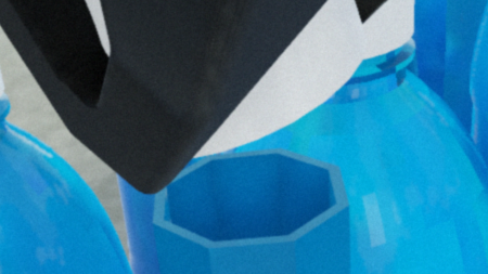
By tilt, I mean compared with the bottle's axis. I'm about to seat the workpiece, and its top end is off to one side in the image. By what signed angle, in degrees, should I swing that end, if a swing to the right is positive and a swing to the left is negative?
15°
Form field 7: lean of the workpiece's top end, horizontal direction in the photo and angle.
Left, 15°
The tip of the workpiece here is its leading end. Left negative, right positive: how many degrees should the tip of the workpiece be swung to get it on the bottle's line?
-15°
